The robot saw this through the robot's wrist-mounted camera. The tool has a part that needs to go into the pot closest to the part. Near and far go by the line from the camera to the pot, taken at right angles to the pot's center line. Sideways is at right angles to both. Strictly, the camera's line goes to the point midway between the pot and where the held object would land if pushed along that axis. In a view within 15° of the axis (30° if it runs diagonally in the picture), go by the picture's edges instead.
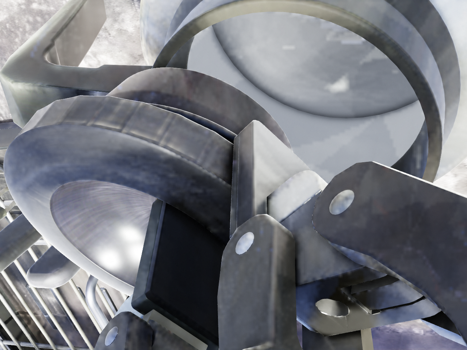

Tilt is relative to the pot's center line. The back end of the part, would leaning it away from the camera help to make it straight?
No
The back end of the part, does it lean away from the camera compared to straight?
Yes
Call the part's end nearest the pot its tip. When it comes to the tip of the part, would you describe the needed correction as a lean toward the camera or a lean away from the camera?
Away
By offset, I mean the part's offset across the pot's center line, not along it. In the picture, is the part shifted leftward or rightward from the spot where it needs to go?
It's shifted leftward.
